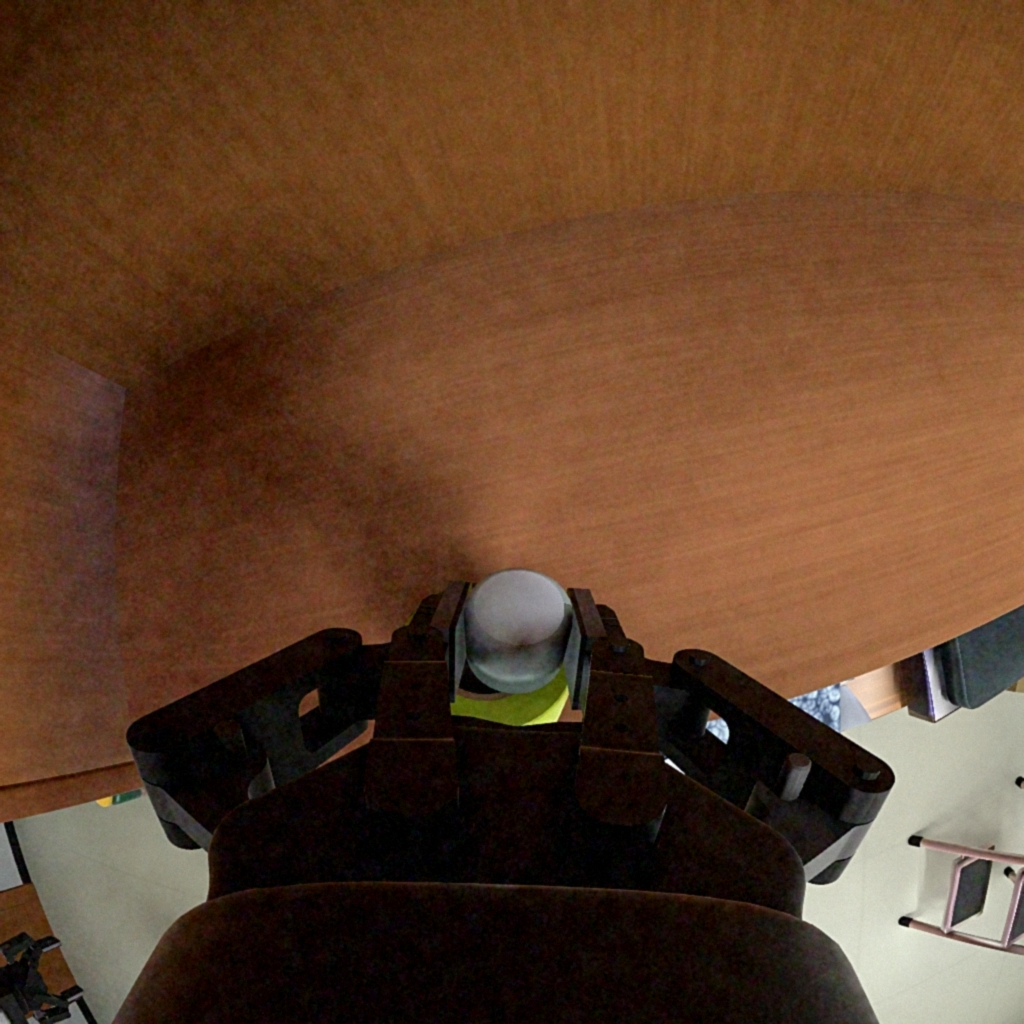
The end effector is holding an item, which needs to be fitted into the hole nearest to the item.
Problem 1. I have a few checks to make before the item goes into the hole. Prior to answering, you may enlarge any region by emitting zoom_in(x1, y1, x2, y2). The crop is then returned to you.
zoom_in(380, 530, 650, 800)
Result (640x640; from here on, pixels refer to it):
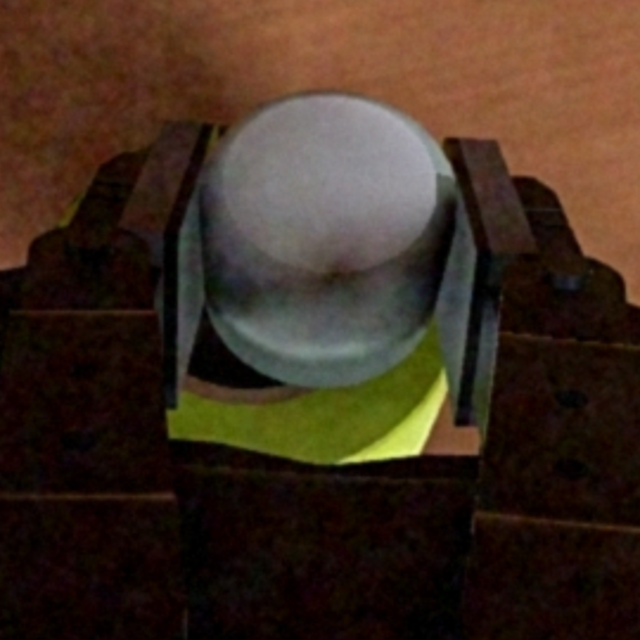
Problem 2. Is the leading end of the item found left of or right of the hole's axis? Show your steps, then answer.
Leading end at x=320, y=282, hole at x=249, y=285
Gap along the axis ≈ 3.7 mm
Pushed straight in, it lands at x=318, y=296
Its miss has a component of 70.5 px right
Scale that way ≈ 7.43 px/mm
Offset = 70.5 / 7.43 = 9.5 mm
Answer: right
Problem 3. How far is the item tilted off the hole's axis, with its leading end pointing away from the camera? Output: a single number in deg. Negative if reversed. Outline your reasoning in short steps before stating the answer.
Leading end at x=320, y=282
20 mm back along its center line: x=328, y=199
If it were straight, that would be at x=330, y=195
The difference has a component of 4.0 px toward the camera
At about 6.79 px/mm, that's 4.0 / 6.79 = 0.6 mm
Its rear end leans asin(0.6 / 20) = 2° that way, so its leading end points away from the camera
Answer: 2
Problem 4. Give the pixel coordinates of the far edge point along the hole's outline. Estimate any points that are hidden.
x=257, y=192
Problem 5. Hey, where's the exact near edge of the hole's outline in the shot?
x=240, y=389
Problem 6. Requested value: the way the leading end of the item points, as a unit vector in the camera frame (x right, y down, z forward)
[-0.04, 0.71, 0.70]
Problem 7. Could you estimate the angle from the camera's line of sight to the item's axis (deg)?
30
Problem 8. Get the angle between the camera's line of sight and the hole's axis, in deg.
31
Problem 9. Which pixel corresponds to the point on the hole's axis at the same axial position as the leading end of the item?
x=249, y=271
